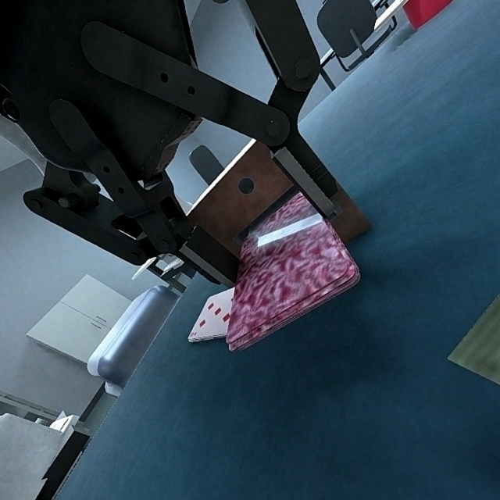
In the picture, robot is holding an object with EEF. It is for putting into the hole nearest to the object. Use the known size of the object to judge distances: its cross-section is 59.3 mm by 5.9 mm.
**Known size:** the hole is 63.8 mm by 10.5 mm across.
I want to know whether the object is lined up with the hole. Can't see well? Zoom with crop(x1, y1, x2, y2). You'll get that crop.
crop(140, 60, 420, 340)
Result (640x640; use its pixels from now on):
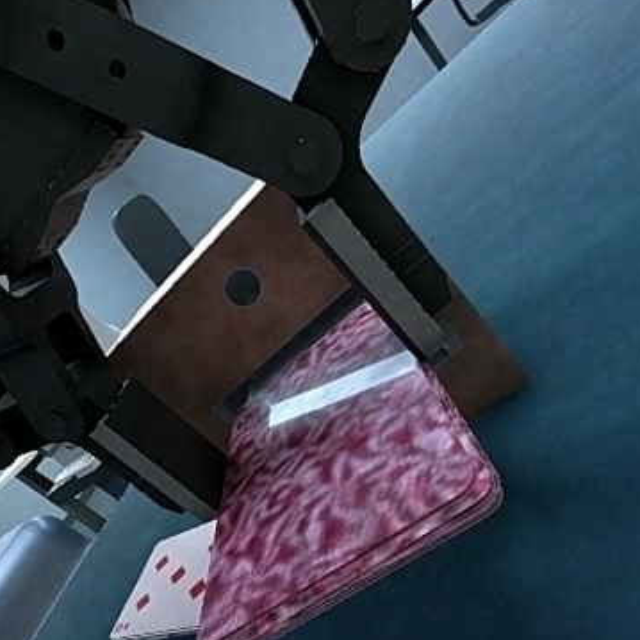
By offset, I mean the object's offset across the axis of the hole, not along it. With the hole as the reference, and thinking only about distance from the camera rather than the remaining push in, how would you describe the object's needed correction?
Closer to the camera
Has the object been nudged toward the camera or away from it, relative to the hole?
Away from it
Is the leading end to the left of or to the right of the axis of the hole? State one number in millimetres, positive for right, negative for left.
1.1
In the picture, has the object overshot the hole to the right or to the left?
It has overshot to the right.
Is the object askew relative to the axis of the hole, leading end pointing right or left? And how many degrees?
1 degree left
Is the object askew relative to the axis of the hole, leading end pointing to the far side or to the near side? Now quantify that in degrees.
0 degrees
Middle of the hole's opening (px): [303, 350]
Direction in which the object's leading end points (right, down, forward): [0.05, -0.52, 0.85]
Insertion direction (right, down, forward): [0.06, -0.53, 0.85]
